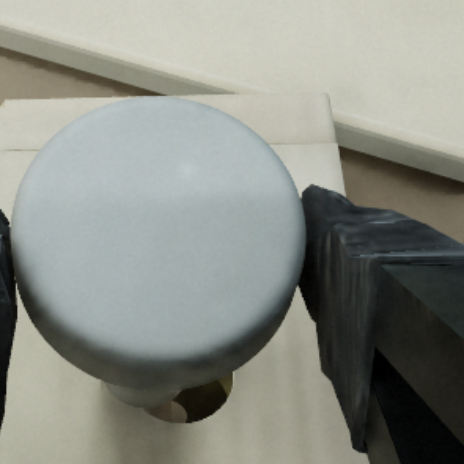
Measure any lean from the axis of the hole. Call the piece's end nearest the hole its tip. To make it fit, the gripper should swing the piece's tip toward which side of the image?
Right

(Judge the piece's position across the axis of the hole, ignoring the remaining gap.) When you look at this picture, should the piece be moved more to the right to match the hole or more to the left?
right

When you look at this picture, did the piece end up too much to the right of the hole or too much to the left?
left

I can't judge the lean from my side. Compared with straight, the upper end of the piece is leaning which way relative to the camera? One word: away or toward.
toward
